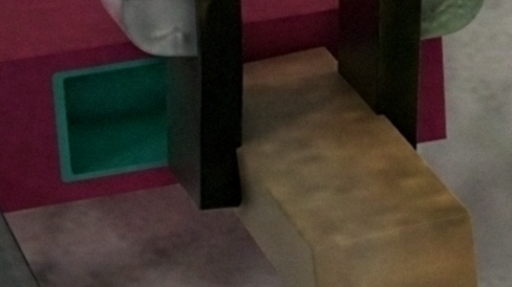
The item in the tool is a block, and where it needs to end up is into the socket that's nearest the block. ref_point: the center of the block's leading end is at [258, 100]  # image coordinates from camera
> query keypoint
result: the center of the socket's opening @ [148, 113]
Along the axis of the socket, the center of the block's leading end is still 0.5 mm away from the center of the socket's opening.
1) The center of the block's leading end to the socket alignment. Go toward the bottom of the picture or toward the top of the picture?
down
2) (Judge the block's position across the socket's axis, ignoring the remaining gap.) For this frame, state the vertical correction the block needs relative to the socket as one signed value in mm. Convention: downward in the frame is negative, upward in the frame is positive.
-1 mm
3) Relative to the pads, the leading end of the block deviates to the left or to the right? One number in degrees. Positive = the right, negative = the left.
+0.3
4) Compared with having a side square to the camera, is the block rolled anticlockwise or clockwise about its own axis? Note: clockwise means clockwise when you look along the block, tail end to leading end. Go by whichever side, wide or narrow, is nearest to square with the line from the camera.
clockwise
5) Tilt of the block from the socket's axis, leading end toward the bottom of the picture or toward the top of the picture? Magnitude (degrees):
0.5° up
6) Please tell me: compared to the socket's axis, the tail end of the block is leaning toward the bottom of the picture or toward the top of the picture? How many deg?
0.5° down
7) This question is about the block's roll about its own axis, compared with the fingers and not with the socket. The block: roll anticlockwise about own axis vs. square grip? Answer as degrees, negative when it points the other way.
+7.6
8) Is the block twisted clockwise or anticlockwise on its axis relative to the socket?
anticlockwise
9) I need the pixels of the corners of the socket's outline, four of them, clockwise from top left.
[62, 78], [225, 52], [232, 148], [71, 175]
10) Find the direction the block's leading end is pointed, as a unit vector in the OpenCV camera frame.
[-0.27, -0.37, 0.89]
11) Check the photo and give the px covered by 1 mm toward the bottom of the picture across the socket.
5.5
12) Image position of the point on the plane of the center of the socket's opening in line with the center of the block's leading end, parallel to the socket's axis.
[257, 99]
